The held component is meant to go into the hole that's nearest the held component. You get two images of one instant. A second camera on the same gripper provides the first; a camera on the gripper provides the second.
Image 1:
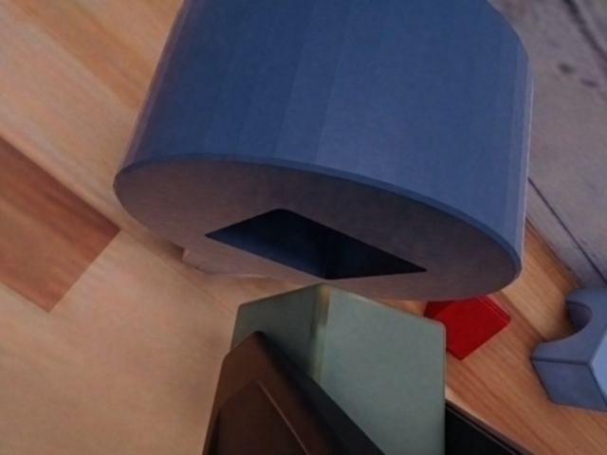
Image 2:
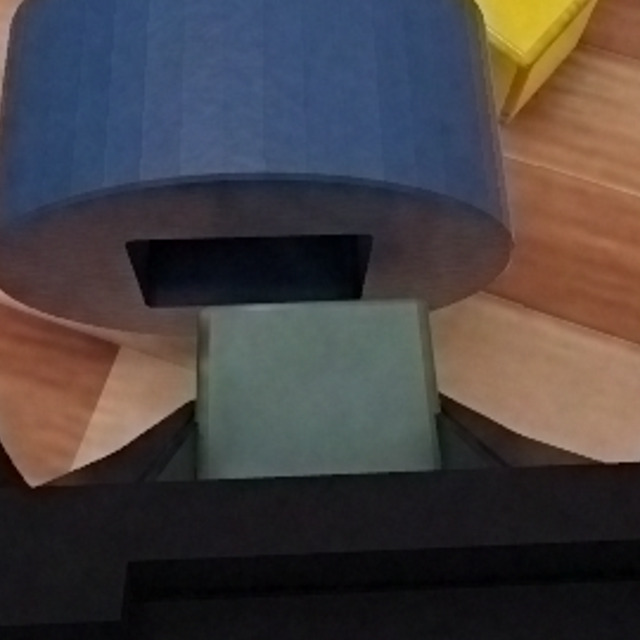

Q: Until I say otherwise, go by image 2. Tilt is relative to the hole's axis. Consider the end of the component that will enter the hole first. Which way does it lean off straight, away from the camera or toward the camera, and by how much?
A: Away from the camera, 7°

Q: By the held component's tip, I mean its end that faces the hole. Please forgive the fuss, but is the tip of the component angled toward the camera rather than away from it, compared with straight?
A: No

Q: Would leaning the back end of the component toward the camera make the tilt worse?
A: Yes

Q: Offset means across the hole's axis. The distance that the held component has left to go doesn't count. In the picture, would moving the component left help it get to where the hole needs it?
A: Yes

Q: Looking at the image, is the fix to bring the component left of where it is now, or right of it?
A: The fix is to bring it left.

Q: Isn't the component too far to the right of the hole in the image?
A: Yes

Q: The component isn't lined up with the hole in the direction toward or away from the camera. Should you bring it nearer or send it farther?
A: Farther
